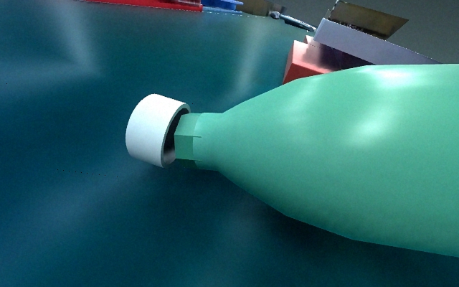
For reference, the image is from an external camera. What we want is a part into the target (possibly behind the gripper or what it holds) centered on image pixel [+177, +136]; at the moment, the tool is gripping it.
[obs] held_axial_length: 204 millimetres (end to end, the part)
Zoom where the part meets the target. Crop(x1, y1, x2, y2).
crop(90, 27, 350, 287)
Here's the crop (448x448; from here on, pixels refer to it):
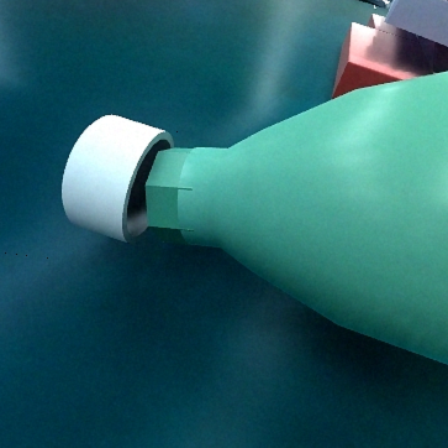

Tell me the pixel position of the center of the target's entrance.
(151, 187)

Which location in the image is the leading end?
(168, 193)

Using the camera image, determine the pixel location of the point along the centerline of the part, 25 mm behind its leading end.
(262, 201)

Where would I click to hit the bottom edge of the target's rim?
(135, 236)

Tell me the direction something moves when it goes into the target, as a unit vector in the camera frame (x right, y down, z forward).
[-0.95, -0.30, 0.02]

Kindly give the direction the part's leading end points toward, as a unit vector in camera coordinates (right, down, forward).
[-0.98, -0.08, 0.20]

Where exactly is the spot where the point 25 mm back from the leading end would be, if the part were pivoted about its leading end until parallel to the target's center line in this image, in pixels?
(258, 222)

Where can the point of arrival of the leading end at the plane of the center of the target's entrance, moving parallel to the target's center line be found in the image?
(152, 188)

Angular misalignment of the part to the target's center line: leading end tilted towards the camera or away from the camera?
Away

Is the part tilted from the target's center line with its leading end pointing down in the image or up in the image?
Down
